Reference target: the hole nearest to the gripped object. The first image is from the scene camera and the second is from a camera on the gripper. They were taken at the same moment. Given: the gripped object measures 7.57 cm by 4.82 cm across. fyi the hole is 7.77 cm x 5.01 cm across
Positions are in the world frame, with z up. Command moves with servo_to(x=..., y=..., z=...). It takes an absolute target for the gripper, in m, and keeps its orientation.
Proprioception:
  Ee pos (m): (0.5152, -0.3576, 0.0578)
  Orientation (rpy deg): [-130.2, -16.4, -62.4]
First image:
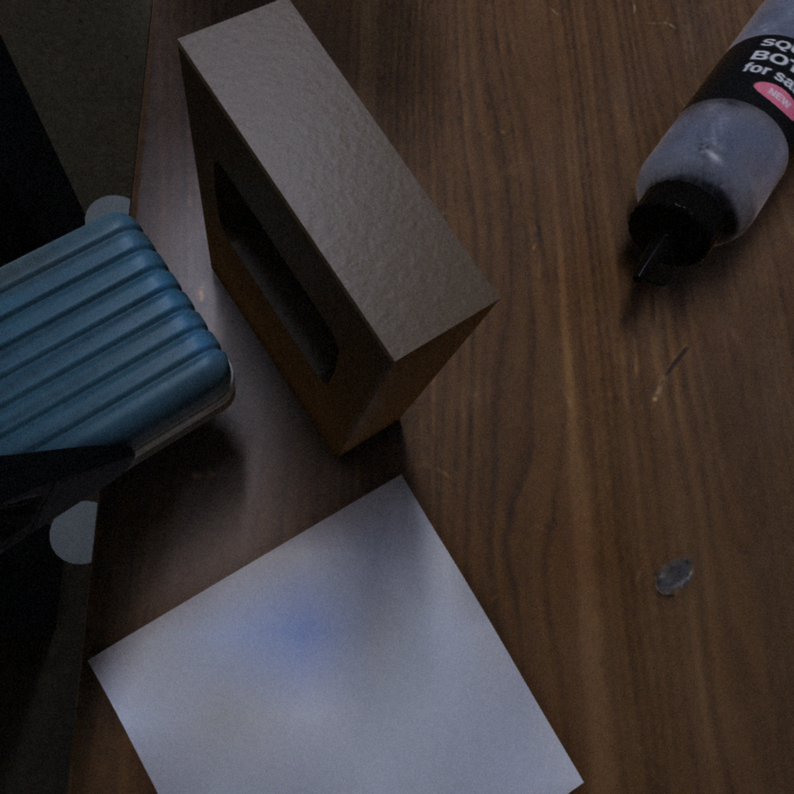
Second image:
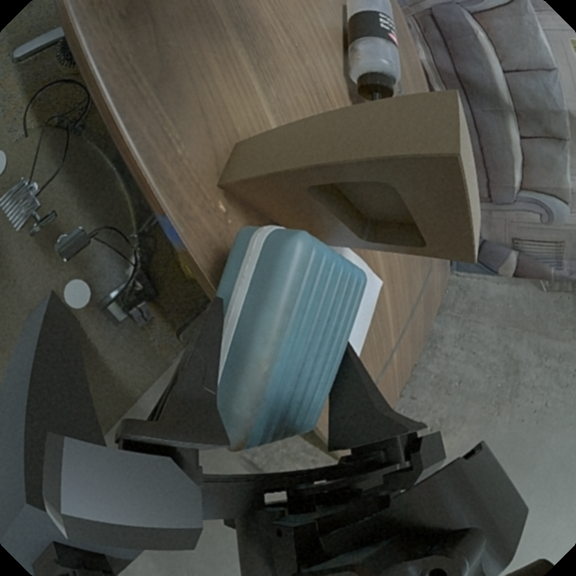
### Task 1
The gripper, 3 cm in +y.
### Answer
servo_to(x=0.5152, y=-0.3276, z=0.0578)
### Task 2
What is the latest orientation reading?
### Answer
[-130.2, -16.4, -62.4]
